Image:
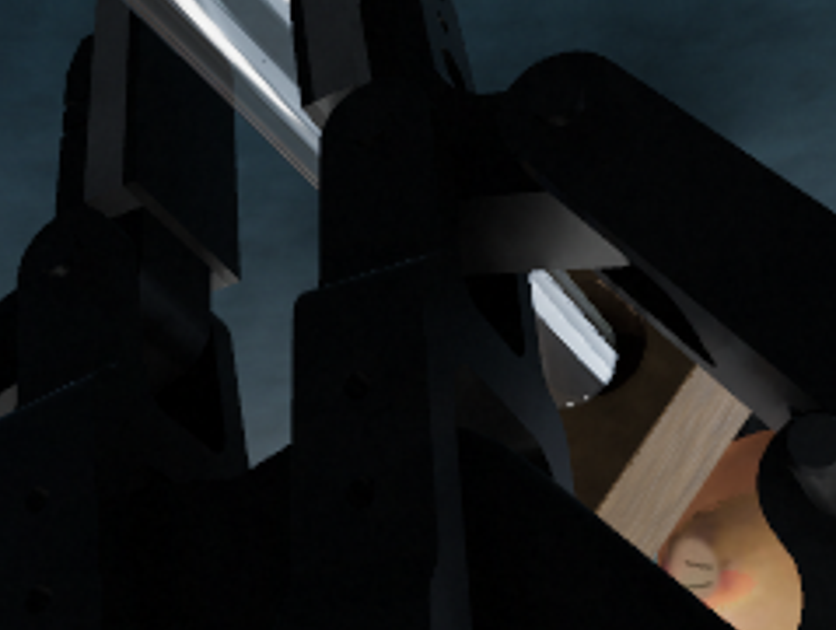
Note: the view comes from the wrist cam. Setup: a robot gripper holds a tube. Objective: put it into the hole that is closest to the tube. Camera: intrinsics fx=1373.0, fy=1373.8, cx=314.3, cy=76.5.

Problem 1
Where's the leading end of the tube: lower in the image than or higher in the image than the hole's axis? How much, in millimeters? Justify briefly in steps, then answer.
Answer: Leading end at (564, 356), hole at (585, 337)
Gap along the axis ≈ 14.2 mm
Pushed straight in, it lands at (580, 375)
Its miss has a component of 37.1 px toward the bottom of the picture
Scale that way ≈ 5.06 px/mm
Offset = 37.1 / 5.06 = 7.3 mm
Answer: lower, 7.3 mm
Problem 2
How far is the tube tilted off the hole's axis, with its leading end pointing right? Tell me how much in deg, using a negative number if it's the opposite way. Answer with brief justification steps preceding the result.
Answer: Leading end at (564, 356)
50 mm back along its center line: (460, 242)
If it were straight, that would be at (493, 273)
The difference has a component of 32.7 px left
At about 6.22 px/mm, that's 32.7 / 6.22 = 5.3 mm
Its tail end leans asin(5.3 / 50) = 6° that way, so its leading end points right
Answer: 6
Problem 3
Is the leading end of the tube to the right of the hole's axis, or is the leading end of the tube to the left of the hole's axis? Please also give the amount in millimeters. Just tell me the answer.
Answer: left, 1.7 mm
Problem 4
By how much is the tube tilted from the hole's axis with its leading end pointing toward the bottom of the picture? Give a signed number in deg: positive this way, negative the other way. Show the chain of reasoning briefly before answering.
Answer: Leading end at (564, 356)
50 mm back along its center line: (460, 242)
If it were straight, that would be at (493, 273)
The difference has a component of 36.2 px toward the top of the picture
At about 6.05 px/mm, that's 36.2 / 6.05 = 6.0 mm
Its tail end leans asin(6.0 / 50) = 7° that way, so its leading end points toward the bottom of the picture
Answer: 7
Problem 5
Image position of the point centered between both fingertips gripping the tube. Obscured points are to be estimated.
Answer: (255, 13)
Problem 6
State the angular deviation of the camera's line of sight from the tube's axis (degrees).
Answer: 28 deg
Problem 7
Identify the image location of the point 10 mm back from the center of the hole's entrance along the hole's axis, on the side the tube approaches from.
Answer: (574, 323)
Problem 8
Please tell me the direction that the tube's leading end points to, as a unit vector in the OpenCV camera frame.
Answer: [0.46, 0.51, 0.73]
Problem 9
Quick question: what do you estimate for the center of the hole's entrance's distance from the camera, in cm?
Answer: 27.9 cm
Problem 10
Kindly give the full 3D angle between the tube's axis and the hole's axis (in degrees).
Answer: 9 deg
